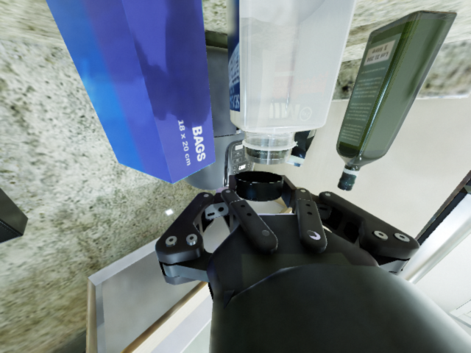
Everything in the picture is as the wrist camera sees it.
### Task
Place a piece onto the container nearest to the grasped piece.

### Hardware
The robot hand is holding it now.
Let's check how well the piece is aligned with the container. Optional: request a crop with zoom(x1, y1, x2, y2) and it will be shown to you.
zoom(200, 130, 330, 260)
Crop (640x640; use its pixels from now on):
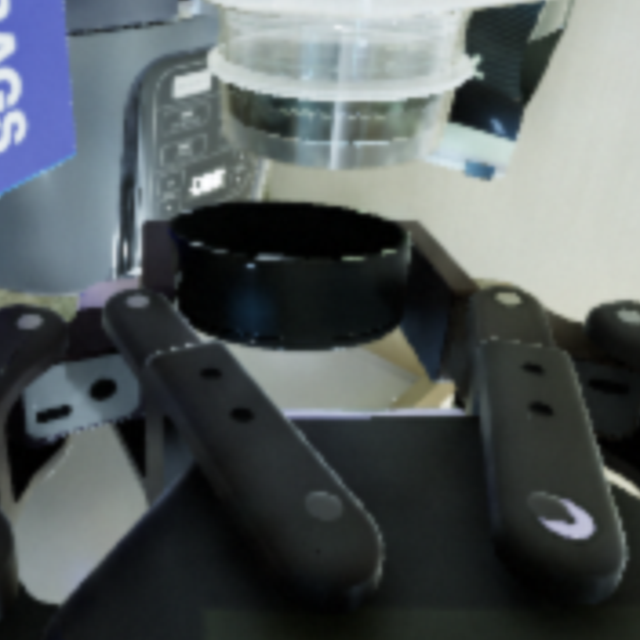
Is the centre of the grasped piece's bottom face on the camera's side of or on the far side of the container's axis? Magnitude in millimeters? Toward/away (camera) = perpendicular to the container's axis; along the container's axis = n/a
Can't tell exactly from this view: somewhere between 16.0 mm to the camera's side and 5.0 mm to the camera's side. A closer look or another angle would help.
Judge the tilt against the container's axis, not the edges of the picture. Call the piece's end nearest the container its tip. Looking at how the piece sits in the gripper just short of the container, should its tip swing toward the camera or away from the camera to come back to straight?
Its tip should swing 12° toward the camera.
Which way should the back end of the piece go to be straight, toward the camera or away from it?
Away from the camera, by 12°.
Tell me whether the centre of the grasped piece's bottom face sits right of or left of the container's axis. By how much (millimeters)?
left, 8.2 mm
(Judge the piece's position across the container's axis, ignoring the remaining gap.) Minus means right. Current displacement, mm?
8.2 mm
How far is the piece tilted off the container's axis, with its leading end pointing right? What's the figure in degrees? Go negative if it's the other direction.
-1
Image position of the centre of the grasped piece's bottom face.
(285, 226)
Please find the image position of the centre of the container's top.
(329, 130)
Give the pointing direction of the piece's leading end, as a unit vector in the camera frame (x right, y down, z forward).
[0.01, -0.97, -0.26]
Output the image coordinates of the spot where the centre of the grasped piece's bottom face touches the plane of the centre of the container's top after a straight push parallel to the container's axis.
(290, 145)
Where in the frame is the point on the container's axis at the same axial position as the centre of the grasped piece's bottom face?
(323, 207)
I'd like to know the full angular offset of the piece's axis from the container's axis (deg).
12°
